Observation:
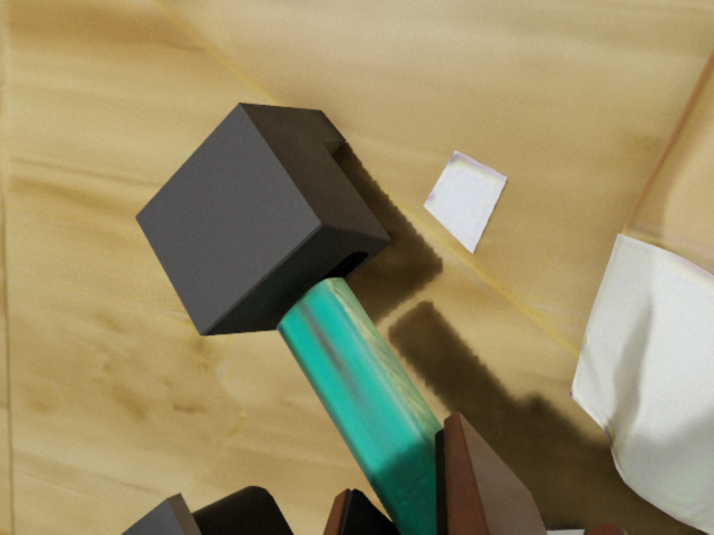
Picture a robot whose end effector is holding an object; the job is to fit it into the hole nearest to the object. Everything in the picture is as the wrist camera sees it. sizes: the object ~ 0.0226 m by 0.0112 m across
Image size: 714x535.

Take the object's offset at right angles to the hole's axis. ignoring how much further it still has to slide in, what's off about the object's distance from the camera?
it's too close
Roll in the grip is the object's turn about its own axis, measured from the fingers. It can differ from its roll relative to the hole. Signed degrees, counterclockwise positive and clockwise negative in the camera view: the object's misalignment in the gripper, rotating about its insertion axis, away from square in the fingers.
11°
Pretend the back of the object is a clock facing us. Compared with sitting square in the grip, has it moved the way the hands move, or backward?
It has moved backward, 11°.
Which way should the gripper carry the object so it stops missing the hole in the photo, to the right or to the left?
It should carry it to the right.
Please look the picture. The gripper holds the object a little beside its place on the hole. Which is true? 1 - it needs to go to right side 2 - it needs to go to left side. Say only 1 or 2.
1
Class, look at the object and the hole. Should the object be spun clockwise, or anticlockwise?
clockwise
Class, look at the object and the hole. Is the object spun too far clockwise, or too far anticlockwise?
anticlockwise
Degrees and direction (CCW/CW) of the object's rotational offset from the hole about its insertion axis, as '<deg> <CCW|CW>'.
7 CCW
